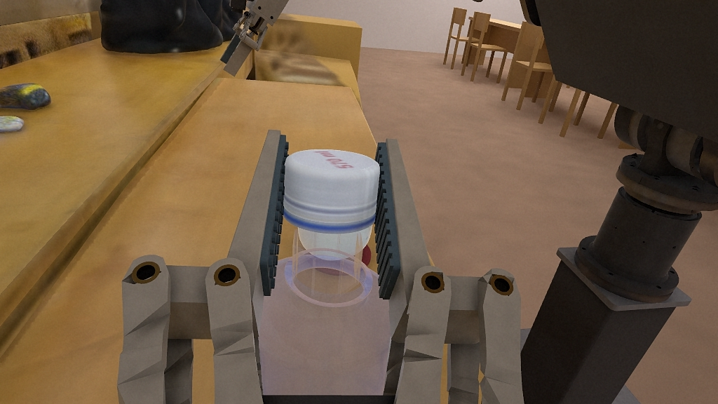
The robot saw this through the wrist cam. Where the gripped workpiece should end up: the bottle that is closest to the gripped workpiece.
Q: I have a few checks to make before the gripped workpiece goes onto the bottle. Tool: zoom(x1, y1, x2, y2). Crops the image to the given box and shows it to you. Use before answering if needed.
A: zoom(260, 140, 430, 310)
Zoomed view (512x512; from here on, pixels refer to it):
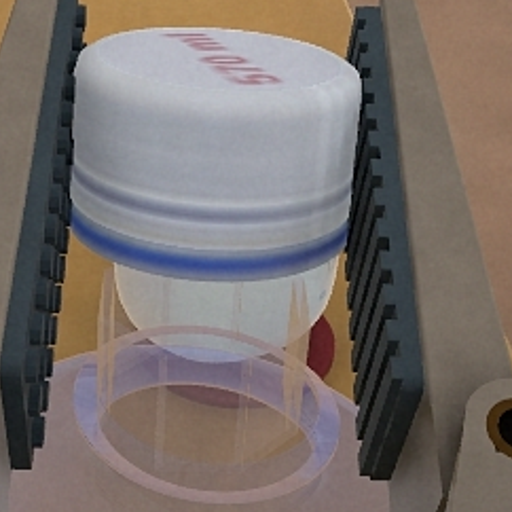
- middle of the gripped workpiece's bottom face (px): (209, 224)
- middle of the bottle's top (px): (204, 297)
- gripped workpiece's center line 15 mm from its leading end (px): (217, 105)
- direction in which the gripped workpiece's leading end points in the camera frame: [-0.09, 0.94, 0.34]
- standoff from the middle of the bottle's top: 12.2 mm
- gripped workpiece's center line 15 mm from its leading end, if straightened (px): (217, 113)
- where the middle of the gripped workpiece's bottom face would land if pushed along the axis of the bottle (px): (204, 306)
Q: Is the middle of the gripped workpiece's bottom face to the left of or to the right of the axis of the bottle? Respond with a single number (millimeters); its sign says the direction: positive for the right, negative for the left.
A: +0.1
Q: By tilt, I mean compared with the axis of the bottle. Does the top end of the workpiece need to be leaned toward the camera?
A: Yes
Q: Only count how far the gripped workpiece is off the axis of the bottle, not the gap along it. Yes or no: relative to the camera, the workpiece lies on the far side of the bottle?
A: No
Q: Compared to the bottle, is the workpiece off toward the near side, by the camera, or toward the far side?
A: Toward the near side, 2.0 mm.
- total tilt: 9°
